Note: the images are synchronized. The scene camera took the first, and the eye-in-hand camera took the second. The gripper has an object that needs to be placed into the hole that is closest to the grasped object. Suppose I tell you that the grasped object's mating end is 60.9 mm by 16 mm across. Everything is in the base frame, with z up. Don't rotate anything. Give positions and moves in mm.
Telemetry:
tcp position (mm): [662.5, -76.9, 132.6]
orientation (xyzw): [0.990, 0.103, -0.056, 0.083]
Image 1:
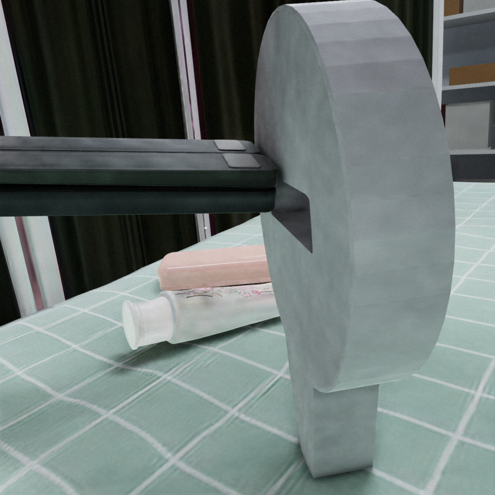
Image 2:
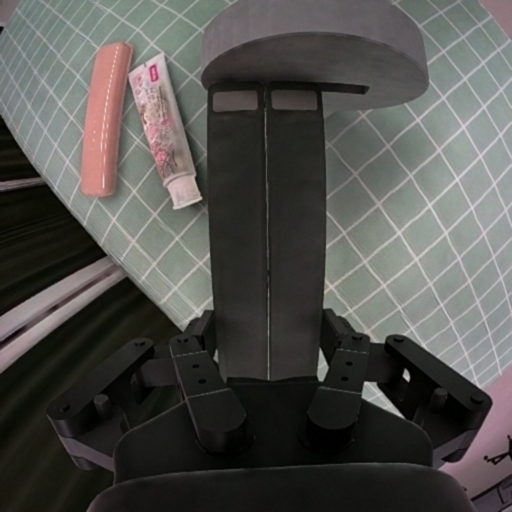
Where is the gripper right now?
[662.5, -76.9, 132.6]

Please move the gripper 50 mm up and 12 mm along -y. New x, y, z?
[662.5, -88.9, 182.6]
